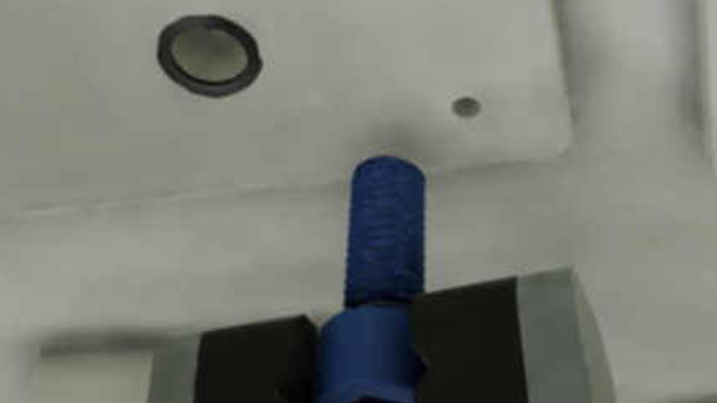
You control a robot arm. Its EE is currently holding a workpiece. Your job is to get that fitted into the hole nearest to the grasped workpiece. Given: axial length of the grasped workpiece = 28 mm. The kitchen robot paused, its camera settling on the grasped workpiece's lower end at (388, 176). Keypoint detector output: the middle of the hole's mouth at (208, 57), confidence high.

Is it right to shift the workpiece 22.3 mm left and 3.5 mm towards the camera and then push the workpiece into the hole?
No. Tilt the workpiece's rear end 4° towards the camera, pivoting on its leading end. Then make that move, and push it straight in.
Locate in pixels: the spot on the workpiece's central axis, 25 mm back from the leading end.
(381, 386)
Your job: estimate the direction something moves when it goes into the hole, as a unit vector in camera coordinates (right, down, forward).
[0.11, -0.66, 0.75]
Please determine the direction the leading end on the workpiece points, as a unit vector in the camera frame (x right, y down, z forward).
[0.10, -0.70, 0.70]
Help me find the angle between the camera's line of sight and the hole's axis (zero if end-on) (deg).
43°
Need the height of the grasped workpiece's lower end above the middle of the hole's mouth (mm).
11.2 mm
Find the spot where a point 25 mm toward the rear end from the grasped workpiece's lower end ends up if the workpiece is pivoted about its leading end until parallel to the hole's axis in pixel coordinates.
(377, 377)
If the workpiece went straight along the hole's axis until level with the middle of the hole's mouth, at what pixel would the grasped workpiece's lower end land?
(392, 106)
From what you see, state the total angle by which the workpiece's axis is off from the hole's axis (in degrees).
4°
